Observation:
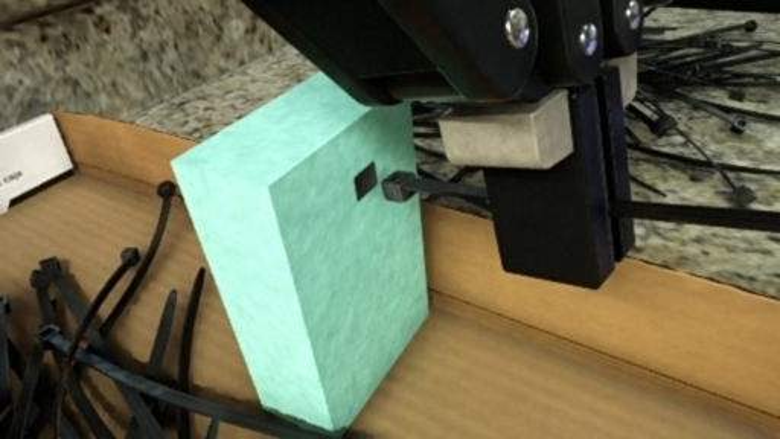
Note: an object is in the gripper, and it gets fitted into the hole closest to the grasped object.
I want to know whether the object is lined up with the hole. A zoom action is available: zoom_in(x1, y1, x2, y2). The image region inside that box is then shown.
zoom_in(310, 80, 510, 280)
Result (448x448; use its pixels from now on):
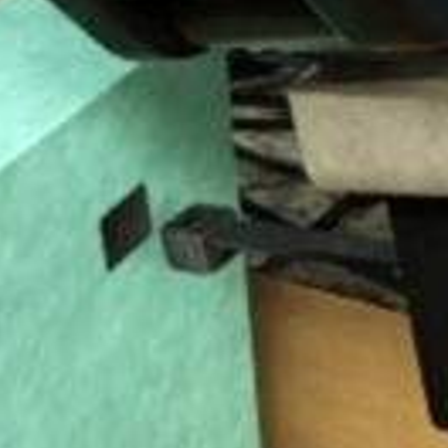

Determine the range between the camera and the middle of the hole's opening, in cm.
14.7 cm

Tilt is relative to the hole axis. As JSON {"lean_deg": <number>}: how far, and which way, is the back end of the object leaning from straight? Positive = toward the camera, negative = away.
{"lean_deg": 14}

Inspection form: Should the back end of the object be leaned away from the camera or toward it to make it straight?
The back end should be leaned 14° away from the camera.

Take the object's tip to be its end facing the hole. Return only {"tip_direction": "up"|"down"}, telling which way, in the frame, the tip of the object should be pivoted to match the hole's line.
{"tip_direction": "up"}

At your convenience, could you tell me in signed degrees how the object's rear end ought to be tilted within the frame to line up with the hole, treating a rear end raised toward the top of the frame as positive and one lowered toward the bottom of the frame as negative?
-4°

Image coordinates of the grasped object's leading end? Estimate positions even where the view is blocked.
(177, 234)

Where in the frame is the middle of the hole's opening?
(126, 226)

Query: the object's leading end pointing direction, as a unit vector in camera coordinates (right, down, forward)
[-0.73, -0.14, 0.67]

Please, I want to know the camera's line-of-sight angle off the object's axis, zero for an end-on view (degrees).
47

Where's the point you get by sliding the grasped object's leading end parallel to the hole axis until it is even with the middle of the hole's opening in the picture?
(118, 220)

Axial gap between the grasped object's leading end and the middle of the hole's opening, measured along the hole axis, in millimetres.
8 mm

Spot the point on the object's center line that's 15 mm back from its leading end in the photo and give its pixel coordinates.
(280, 248)

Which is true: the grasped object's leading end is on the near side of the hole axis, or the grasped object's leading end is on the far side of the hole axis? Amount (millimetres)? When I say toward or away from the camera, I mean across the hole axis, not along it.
2 mm to the near side

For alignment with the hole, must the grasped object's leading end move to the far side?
Yes
